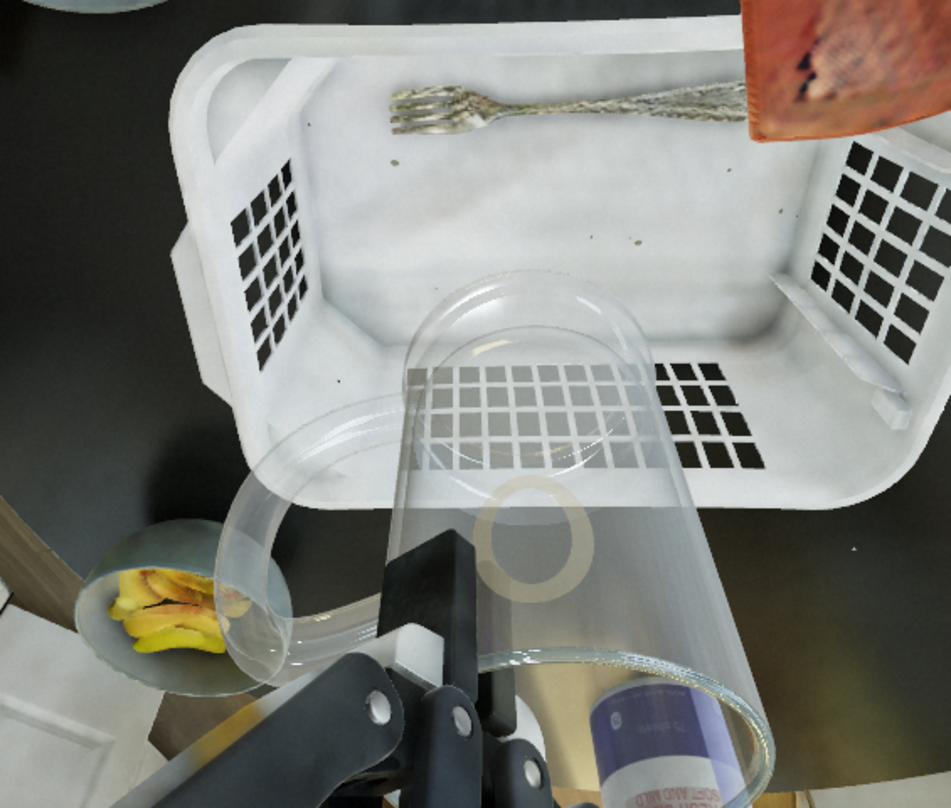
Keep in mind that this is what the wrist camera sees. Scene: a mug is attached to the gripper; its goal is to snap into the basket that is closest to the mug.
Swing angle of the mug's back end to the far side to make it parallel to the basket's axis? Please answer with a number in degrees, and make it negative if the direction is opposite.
-1

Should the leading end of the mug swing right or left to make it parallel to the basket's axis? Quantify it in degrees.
left, 1°

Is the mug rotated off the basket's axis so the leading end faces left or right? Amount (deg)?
right, 1°

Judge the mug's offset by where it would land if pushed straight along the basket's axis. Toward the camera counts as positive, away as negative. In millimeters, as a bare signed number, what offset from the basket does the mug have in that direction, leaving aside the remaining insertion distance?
-18.2
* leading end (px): (524, 377)
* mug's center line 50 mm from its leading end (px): (532, 464)
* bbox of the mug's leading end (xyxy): [404, 267, 648, 466]
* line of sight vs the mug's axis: 35°
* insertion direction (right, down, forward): [0.05, -0.59, 0.81]
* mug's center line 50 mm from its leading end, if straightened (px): (535, 462)
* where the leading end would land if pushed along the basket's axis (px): (524, 373)
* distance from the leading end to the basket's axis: 33.1 mm
